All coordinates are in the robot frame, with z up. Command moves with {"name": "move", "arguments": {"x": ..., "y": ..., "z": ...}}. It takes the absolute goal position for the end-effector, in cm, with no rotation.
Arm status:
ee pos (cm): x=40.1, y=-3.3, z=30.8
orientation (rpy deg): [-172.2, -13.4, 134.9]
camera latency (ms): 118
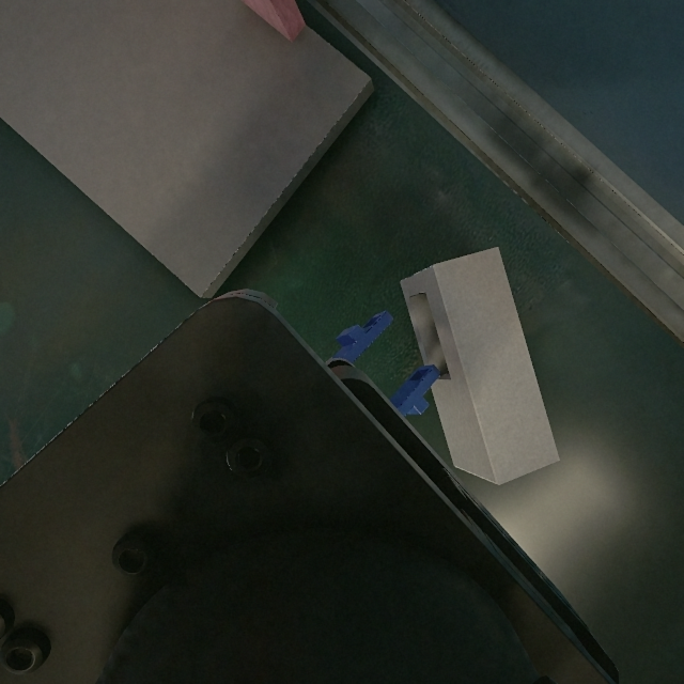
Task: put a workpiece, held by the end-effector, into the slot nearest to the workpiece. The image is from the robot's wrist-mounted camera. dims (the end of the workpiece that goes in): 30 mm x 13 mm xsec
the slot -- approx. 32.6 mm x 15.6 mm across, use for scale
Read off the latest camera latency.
118 ms
